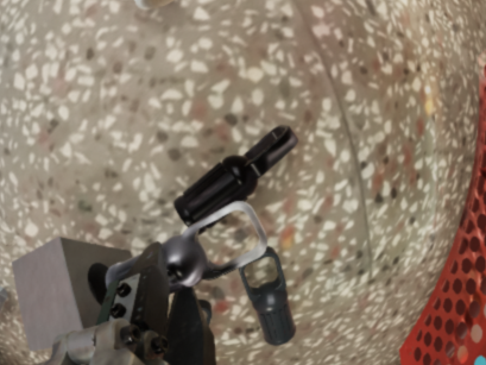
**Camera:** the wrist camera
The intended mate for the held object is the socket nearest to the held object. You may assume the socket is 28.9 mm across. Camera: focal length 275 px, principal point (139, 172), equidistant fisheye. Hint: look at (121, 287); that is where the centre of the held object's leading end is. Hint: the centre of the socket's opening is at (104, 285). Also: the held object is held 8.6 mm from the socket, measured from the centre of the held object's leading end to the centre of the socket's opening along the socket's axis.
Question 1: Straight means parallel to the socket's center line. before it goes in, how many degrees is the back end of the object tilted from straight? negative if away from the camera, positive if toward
+4°
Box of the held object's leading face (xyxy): [104, 265, 136, 311]
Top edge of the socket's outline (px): (95, 262)
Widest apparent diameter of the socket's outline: 49 px
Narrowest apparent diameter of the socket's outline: 28 px
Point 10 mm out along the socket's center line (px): (118, 279)
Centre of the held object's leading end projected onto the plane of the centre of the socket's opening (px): (109, 292)
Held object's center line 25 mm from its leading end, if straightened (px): (160, 272)
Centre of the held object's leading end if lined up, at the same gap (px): (116, 280)
